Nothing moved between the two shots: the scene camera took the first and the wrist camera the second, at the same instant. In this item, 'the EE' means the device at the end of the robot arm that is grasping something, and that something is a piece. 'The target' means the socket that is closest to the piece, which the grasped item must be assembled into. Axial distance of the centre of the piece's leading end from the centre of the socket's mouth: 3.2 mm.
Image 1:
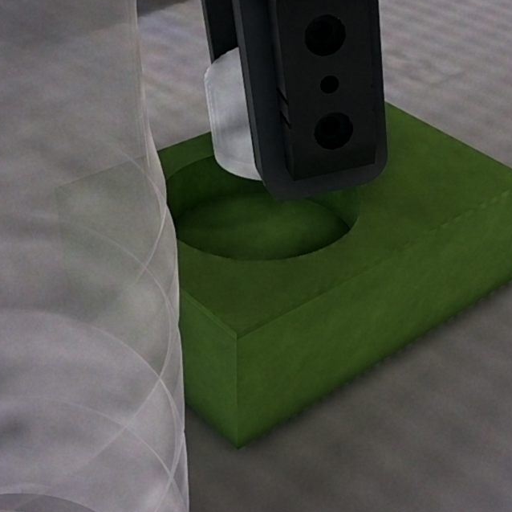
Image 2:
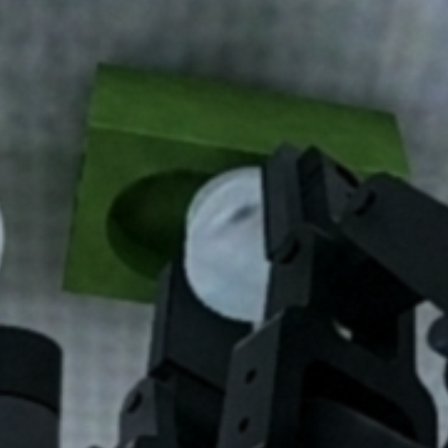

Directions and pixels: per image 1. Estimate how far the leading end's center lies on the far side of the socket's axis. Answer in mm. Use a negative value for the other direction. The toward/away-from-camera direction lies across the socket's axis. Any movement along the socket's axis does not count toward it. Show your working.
Image 1: leading end at (295, 142), socket at (259, 200)
Image 2: leading end at (255, 226), socket at (184, 230)
Let g be the gap along the axis, d the offset away from image 1's camera, and s the offset to the right in image 1
s ≈ 6.5 mm
In image 1 it looks 11.0 mm out along the axis: 0.84 g + 0.55 d - 0.01 s = 11.0
In image 2 it looks -1.3 mm out along the axis: 0.68 g - 0.47 d + 0.57 s = -1.3
Solving: g = 3.2 mm, d = 15.3 mm
=> 15.3
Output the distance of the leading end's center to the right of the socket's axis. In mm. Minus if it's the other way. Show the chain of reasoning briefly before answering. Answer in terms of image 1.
Leading end at (295, 142), socket at (259, 200)
Gap along the axis ≈ 3.2 mm
Pushed straight in, it lands at (295, 157)
Its miss has a component of 35.1 px to the right
Scale that way ≈ 5.42 px/mm
Offset = 35.1 / 5.42 = 6.5 mm
=> 6.5
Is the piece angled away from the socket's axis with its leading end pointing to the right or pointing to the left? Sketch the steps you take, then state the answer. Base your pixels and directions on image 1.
Leading end at (295, 142)
10 mm back along its center line: (289, 94)
If it were straight, that would be at (297, 95)
The difference has a component of 7.5 px to the left
At about 5.43 px/mm, that's 7.5 / 5.43 = 1.4 mm
Its back end leans asin(1.4 / 10) = 8° that way, so its leading end points to the right
=> right
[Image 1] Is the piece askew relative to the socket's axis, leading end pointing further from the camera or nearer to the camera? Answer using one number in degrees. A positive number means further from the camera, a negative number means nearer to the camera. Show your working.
If it were straight, the piece would be seen about 60° from end-on
It's seen about 64° from end-on
Its back end leans 64 - 60 = 4° further from the camera, so its leading end points nearer to the camera
=> -4
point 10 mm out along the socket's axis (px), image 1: (259, 151)
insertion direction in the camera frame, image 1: [-0.07, 0.83, 0.55]
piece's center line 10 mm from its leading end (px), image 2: (256, 251)
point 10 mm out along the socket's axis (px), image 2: (183, 261)
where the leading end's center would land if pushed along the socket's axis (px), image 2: (254, 216)
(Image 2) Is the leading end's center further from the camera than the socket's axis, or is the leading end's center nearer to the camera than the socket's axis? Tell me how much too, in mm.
3.9 mm nearer
